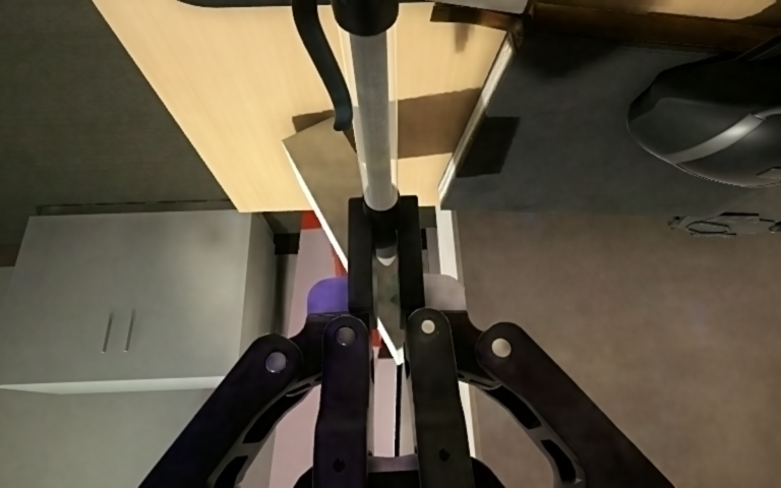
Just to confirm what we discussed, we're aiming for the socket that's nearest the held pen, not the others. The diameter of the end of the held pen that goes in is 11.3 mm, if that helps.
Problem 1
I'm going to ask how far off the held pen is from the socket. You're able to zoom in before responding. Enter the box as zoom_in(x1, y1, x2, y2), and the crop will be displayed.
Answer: zoom_in(350, 220, 470, 340)
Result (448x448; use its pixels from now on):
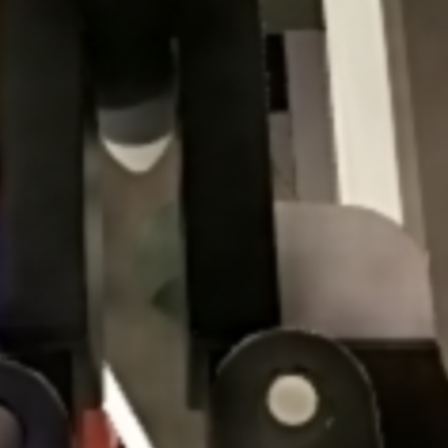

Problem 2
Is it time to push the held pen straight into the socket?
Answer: Not yet. Shift the held pen 6.3 mm right and 4.5 mm closer to the camera. Then slide it straight in.

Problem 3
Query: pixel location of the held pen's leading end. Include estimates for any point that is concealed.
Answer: (138, 156)

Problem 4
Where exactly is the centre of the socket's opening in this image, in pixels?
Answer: (199, 259)

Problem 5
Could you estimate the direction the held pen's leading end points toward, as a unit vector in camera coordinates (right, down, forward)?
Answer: [0.02, 0.38, 0.93]

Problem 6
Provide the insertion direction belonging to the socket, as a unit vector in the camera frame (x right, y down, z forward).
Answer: [0.03, 0.38, 0.93]

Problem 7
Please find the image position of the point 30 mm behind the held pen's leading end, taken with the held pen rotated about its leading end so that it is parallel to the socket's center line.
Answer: (126, 43)

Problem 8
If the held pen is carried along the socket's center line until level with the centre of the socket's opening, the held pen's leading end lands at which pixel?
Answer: (146, 226)

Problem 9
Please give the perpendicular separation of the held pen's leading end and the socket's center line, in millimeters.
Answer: 7.7 mm
